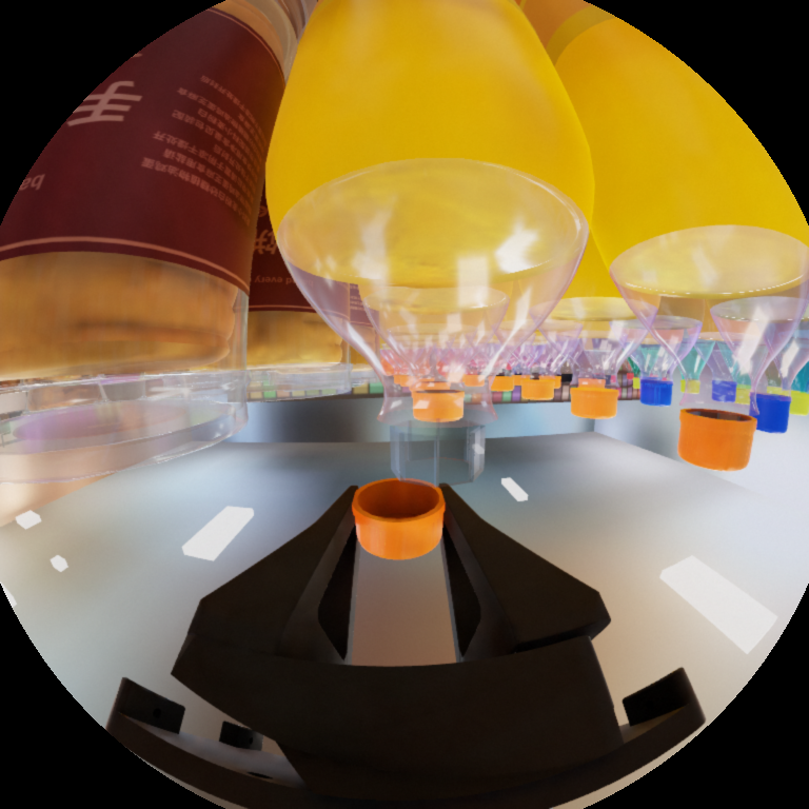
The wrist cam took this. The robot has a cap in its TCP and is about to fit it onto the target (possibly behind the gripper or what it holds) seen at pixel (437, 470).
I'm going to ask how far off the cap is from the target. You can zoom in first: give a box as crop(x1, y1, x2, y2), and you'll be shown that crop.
crop(300, 360, 560, 620)
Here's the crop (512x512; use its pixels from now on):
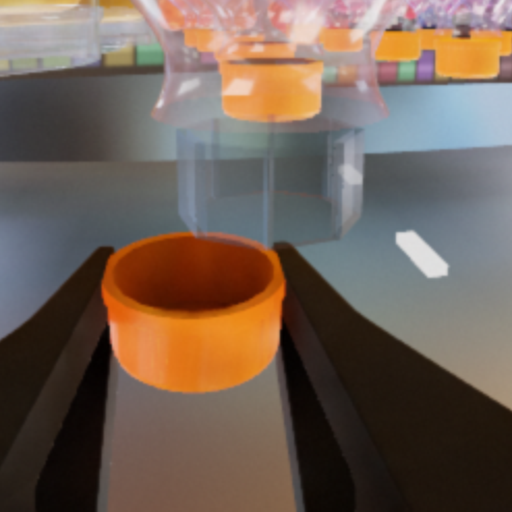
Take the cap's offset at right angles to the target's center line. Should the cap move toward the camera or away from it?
toward
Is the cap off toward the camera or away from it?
away
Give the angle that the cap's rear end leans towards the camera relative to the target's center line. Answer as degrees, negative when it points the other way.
-3.9
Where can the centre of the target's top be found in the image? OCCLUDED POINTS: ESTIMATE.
(269, 215)
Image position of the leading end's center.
(193, 269)
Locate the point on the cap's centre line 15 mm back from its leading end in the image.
(195, 340)
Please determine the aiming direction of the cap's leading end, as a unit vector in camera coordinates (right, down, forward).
[-0.02, -0.98, -0.19]
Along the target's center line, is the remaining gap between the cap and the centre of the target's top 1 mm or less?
no
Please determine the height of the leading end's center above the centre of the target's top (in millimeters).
14.2 mm
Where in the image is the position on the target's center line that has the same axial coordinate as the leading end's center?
(268, 303)
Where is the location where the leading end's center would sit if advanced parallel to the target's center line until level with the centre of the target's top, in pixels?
(191, 191)
